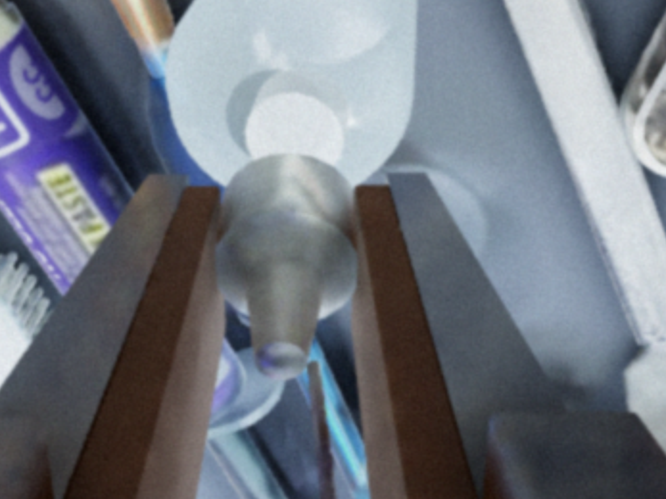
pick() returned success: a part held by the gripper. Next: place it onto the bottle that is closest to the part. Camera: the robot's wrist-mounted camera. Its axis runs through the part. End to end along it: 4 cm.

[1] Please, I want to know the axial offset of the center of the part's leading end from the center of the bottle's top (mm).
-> 5

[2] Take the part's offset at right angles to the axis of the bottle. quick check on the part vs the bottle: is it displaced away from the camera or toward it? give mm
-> away from the camera, 5 mm

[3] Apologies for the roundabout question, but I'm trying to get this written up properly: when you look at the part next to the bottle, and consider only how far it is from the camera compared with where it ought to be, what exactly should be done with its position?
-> Move it closer to the camera

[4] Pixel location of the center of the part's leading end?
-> (289, 210)

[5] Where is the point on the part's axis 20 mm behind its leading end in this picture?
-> (280, 363)

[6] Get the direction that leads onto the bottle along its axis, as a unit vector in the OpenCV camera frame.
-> [0.11, -0.54, 0.84]

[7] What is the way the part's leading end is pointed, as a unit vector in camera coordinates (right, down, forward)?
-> [0.02, -0.60, 0.80]

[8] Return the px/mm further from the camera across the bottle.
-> 9.2

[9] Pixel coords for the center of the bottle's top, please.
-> (294, 138)

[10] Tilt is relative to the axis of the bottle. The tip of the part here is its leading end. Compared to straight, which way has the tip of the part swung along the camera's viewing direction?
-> Toward the camera

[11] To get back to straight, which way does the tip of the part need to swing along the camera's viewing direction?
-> Away from the camera

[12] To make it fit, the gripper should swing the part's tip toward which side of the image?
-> Right

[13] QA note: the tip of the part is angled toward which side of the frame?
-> Left

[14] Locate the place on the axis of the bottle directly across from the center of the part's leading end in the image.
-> (287, 164)

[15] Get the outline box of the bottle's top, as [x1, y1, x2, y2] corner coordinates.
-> [245, 92, 343, 181]
